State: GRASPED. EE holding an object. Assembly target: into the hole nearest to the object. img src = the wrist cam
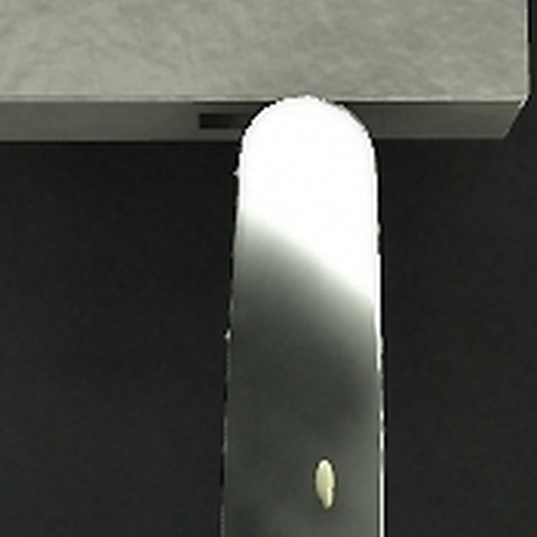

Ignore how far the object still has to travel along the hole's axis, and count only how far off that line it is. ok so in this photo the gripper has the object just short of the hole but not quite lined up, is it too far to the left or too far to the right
too far to the right

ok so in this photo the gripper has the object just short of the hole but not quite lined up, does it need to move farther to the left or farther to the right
farther to the left

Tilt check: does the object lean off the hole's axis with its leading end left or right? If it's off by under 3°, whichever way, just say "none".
none

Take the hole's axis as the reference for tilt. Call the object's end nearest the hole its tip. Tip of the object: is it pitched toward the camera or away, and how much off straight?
Toward, 6°

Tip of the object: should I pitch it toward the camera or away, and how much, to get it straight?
Away, 6°

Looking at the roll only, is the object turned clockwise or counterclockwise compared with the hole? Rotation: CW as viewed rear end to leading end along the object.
clockwise

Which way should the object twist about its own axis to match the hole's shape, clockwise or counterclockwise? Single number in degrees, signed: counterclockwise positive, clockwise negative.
6

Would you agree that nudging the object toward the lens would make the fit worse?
Yes

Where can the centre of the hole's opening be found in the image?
(275,121)

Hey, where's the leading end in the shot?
(306,102)

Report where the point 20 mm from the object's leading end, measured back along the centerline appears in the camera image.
(304,325)

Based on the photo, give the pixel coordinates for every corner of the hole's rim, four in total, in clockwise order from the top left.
(195,112), (355,112), (351,129), (198,129)

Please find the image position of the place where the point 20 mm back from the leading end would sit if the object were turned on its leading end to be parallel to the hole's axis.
(308,322)

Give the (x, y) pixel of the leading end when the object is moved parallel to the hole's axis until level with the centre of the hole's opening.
(306,89)

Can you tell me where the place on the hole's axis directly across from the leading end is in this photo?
(275,133)
